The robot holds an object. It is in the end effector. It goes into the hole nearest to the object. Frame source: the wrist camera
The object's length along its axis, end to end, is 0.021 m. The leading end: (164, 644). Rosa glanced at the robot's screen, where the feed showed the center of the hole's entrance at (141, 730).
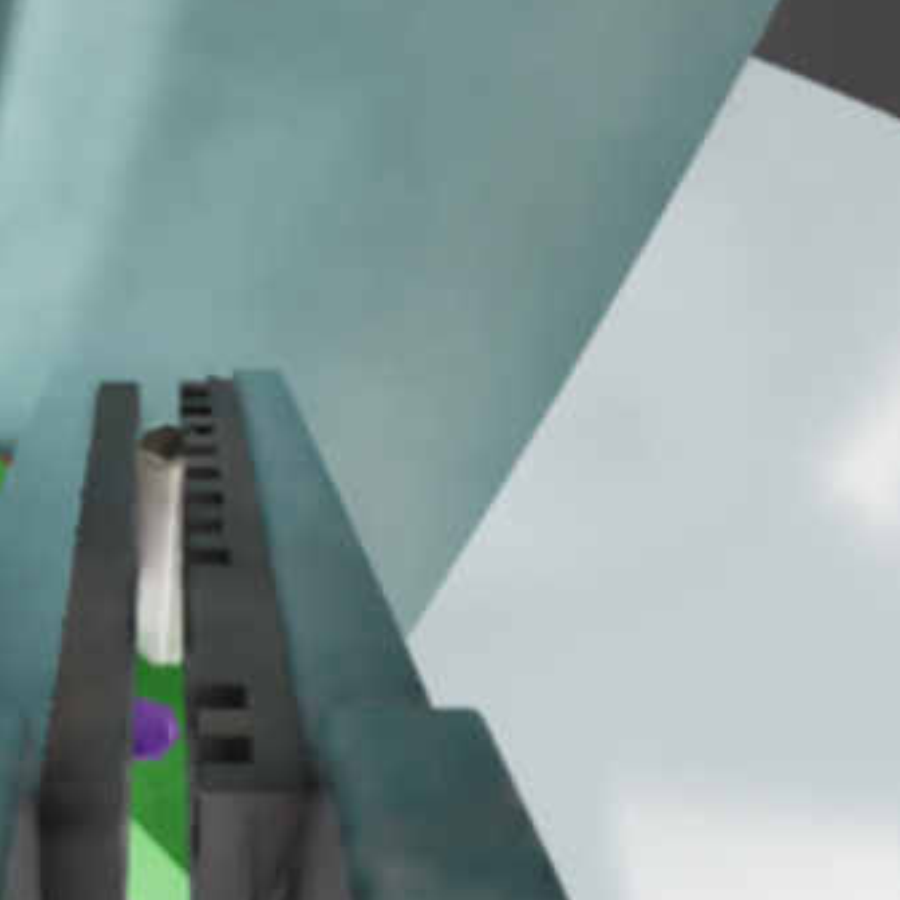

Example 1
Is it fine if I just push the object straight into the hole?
No. Tilt the object's tail end 4° left, pivoting on its leading end. Move the object 2.4 mm left and 3.5 mm towards the camera. Then push it straight in.
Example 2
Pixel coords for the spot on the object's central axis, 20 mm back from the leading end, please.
(167, 454)
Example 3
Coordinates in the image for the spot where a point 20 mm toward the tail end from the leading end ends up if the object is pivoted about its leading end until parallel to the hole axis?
(146, 452)
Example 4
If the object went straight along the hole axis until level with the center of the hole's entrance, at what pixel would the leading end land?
(168, 690)
